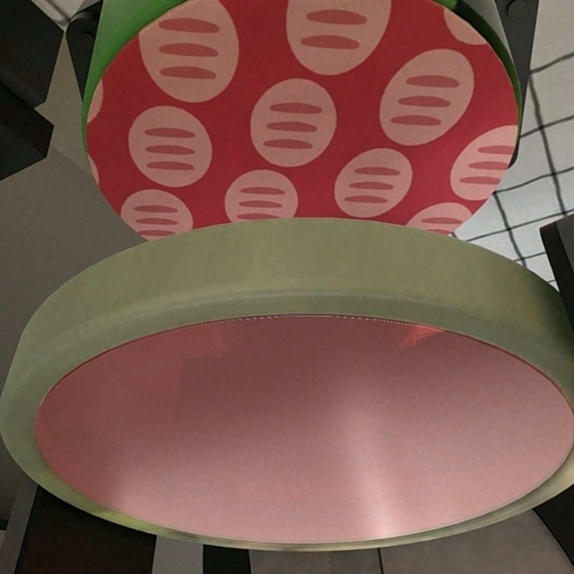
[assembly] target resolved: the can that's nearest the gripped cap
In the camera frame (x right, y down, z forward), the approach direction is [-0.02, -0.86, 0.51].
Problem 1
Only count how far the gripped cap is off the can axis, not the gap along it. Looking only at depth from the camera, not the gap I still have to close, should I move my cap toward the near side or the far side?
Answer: Toward the near side.
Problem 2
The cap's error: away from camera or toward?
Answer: Away from the camera.
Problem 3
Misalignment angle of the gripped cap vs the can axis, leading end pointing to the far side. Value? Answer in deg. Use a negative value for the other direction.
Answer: 8.0
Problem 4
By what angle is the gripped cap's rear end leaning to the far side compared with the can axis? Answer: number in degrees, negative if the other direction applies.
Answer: -8.0
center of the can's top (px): (300, 172)
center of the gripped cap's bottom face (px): (301, 408)
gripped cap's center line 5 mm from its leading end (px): (301, 444)
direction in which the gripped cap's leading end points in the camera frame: [0.01, -0.78, 0.63]
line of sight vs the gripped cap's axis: 62.3°
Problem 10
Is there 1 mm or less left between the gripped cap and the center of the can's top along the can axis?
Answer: no
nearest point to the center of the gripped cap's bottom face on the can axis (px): (309, 400)
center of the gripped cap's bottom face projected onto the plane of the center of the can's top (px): (294, 184)
